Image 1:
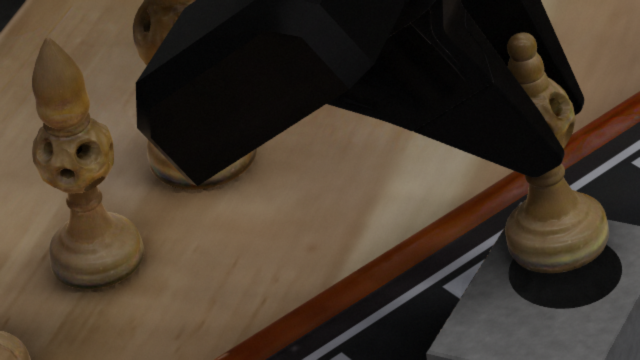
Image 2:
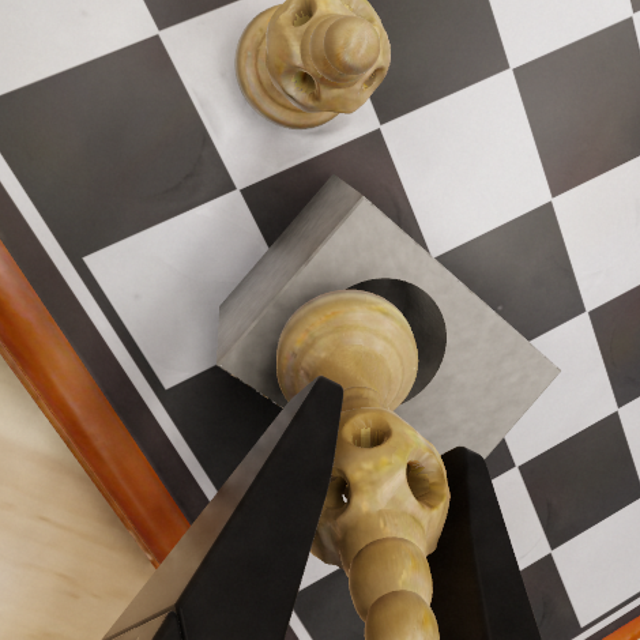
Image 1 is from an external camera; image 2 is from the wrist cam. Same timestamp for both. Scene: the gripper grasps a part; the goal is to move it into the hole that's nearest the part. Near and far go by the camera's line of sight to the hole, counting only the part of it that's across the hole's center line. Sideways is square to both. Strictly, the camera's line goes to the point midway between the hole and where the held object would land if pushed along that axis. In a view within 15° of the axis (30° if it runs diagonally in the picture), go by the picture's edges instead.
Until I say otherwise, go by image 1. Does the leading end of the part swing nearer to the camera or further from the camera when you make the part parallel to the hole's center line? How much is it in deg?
Further, 5°
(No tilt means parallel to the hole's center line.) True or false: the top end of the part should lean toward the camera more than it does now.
True
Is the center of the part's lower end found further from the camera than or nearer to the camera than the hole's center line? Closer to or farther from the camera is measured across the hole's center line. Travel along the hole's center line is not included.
Further
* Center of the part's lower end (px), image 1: (559, 245)
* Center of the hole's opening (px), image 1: (565, 271)
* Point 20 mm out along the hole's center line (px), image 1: (560, 214)
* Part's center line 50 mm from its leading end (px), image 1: (529, 91)
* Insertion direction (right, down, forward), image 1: [0.12, 0.78, 0.61]
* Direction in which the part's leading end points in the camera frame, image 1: [0.22, 0.82, 0.52]
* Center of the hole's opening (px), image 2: (379, 346)
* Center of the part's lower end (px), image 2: (345, 348)
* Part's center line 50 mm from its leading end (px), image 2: (374, 532)
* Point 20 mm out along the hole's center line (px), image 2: (405, 389)
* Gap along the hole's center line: 3 mm
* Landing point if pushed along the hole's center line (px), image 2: (343, 343)
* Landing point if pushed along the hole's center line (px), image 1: (560, 252)
